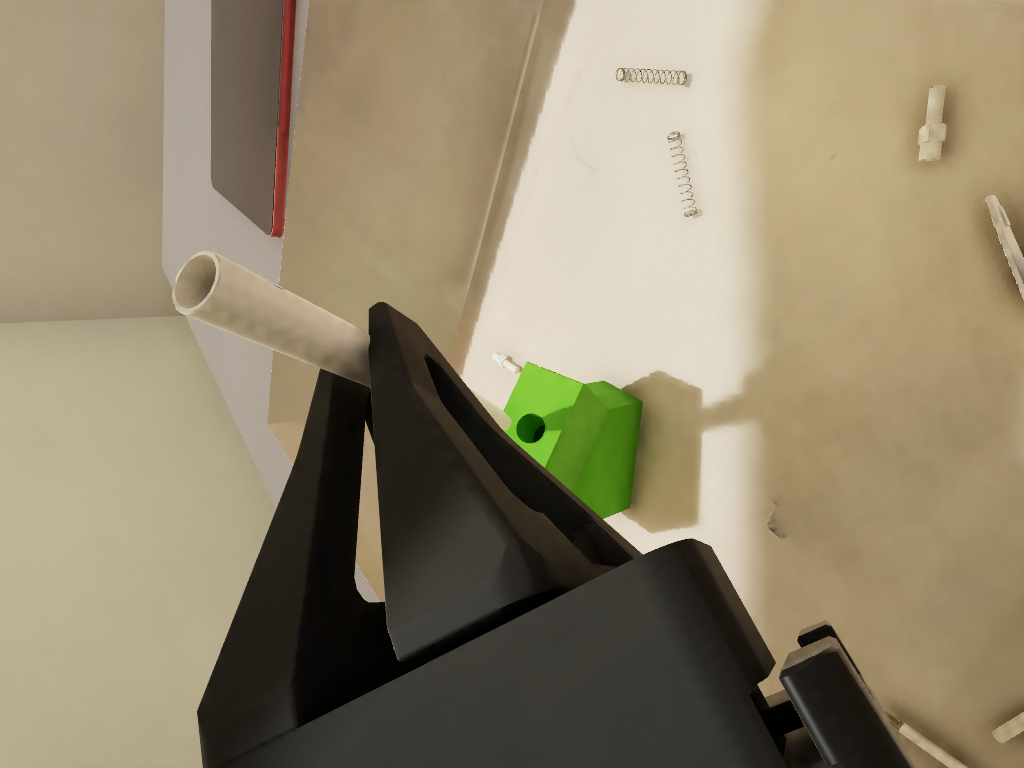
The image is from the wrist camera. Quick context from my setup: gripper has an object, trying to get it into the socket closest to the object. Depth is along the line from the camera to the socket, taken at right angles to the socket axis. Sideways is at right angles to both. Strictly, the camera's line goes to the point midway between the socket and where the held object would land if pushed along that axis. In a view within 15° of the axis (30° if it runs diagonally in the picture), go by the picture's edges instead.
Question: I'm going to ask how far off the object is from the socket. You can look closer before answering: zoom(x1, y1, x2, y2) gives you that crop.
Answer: zoom(460, 370, 570, 480)
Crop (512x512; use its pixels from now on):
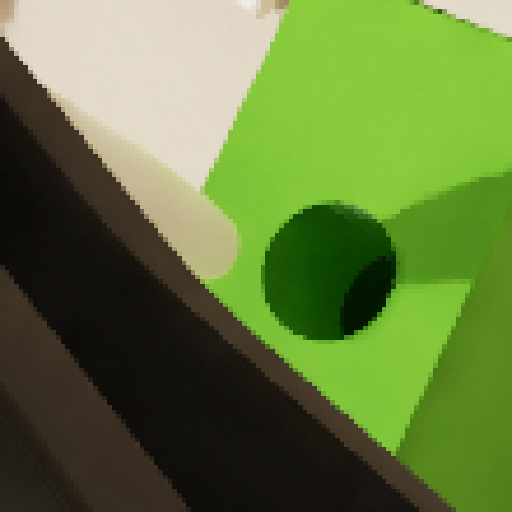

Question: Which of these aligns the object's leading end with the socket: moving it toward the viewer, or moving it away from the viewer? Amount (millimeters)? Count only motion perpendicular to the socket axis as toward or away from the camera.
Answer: Toward, 4 mm

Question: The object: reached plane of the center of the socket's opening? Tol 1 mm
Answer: No
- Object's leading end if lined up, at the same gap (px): (276, 240)

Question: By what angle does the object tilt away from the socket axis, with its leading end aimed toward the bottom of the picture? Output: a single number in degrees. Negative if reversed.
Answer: -2.2
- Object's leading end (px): (210, 248)
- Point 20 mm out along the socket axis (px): (217, 205)
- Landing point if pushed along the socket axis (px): (264, 278)
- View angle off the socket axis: 23.2 deg
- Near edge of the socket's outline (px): (386, 304)
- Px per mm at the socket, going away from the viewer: 13.6
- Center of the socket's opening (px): (328, 271)
